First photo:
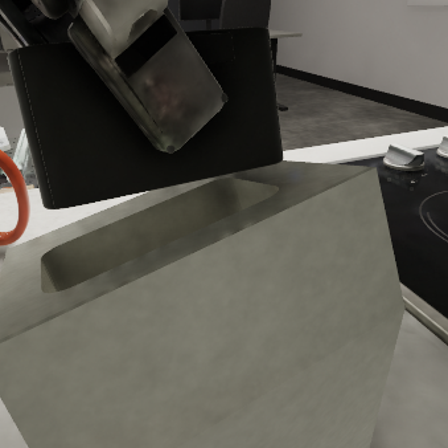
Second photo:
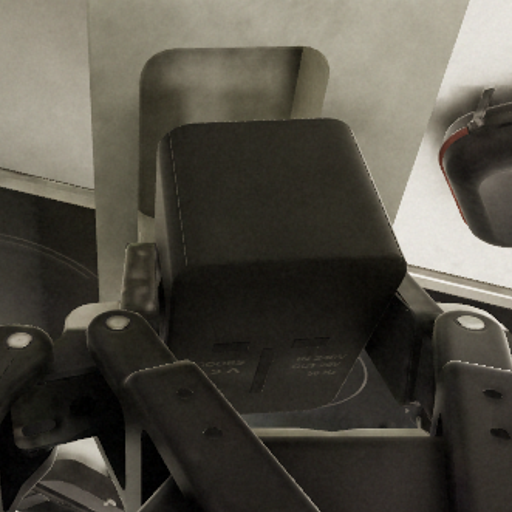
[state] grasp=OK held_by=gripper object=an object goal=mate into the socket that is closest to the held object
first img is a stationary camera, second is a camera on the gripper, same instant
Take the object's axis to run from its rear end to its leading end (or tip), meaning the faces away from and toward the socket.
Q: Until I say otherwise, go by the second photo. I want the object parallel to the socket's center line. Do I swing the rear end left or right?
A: right
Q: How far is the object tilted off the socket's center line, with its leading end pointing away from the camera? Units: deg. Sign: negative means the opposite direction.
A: -10
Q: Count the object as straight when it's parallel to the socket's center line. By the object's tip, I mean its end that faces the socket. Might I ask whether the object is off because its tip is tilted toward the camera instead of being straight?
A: Yes
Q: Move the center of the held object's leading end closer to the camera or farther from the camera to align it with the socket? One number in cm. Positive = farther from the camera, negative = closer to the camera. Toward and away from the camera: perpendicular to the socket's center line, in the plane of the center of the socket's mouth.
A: -0.81
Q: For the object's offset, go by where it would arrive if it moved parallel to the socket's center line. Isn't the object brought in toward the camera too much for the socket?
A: No
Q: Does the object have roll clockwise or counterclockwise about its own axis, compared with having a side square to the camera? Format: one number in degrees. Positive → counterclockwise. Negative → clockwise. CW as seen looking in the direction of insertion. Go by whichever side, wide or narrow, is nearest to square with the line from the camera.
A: -14
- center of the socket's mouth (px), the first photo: [154, 223]
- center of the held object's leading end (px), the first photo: [159, 179]
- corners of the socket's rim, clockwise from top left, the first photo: [40, 252], [223, 176], [289, 188], [41, 301]
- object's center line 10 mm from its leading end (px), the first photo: [154, 149]
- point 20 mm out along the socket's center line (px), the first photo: [132, 166]
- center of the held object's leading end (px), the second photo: [239, 219]
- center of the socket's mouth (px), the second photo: [224, 171]
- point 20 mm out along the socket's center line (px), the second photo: [235, 216]
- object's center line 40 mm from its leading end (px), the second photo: [267, 351]
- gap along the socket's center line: 1.26 cm
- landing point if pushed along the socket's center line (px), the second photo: [232, 191]
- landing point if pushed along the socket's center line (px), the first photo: [172, 213]
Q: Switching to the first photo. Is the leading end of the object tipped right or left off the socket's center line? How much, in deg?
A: left, 10 degrees
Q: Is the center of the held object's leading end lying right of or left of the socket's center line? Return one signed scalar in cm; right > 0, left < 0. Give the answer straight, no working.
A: 0.68
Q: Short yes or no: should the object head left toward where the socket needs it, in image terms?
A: Yes
